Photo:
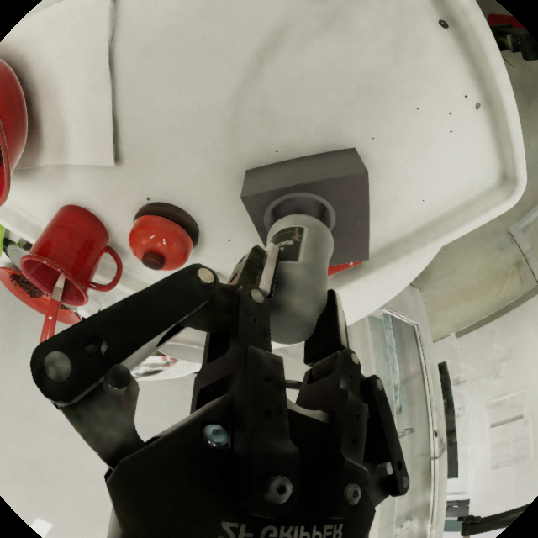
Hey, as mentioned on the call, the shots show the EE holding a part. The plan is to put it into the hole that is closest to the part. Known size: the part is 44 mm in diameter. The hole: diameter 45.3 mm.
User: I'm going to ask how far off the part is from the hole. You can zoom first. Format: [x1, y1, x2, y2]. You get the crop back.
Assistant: [180, 140, 400, 360]
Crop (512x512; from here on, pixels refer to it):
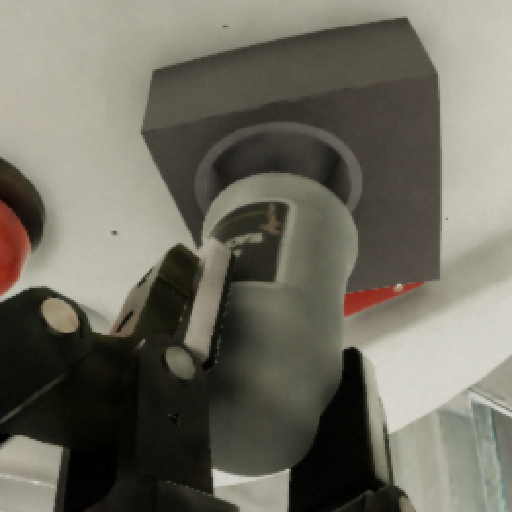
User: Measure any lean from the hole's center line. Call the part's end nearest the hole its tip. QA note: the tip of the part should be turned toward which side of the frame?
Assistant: Left
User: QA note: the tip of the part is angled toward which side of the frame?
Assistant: Right
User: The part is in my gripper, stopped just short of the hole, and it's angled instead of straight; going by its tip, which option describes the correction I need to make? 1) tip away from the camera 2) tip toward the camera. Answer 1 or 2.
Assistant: 2
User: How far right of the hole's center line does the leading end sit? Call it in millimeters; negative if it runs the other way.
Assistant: -0.6
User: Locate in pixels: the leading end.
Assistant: (280, 240)
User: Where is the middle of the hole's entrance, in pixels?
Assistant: (279, 189)
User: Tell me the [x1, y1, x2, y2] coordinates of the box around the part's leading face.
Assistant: [204, 170, 357, 300]
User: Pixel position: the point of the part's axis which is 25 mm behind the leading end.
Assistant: (269, 294)
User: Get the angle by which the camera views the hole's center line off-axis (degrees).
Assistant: 43
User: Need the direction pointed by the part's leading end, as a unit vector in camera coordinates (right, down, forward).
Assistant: [0.21, -0.63, 0.75]
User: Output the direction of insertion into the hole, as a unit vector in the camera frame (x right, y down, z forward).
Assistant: [0.04, -0.81, 0.59]
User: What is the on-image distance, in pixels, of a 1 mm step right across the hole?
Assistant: 3.2
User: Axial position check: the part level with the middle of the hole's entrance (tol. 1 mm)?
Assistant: No
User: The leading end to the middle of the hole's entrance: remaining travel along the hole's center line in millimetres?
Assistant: 20.6 mm
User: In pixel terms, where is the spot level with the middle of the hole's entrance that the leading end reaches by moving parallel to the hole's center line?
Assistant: (277, 190)
